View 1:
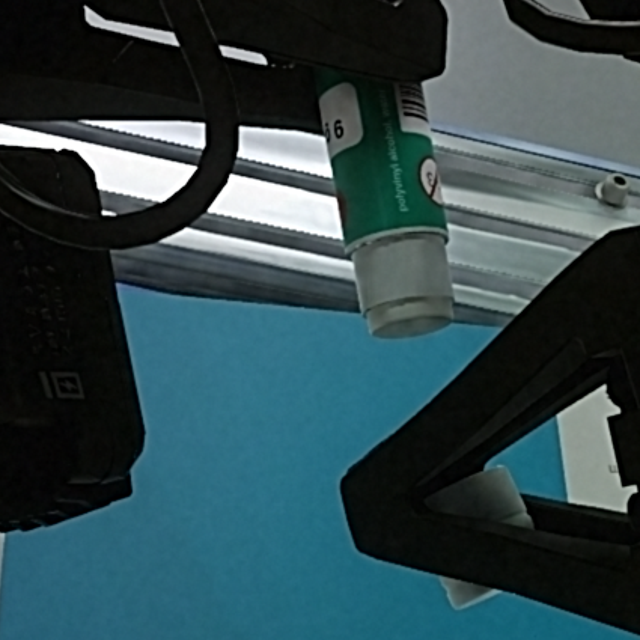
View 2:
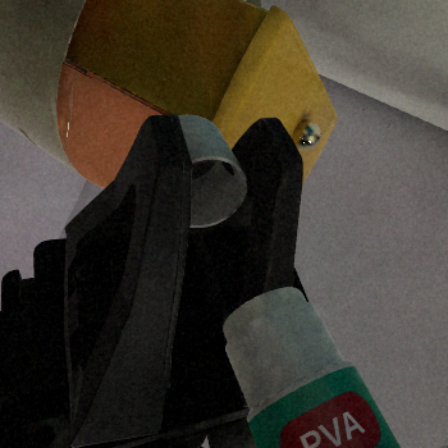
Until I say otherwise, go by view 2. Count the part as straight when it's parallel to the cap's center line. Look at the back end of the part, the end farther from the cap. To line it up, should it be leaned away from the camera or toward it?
Toward it
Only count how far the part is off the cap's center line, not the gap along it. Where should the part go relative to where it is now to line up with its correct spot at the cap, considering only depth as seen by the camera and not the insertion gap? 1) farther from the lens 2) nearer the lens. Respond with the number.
2
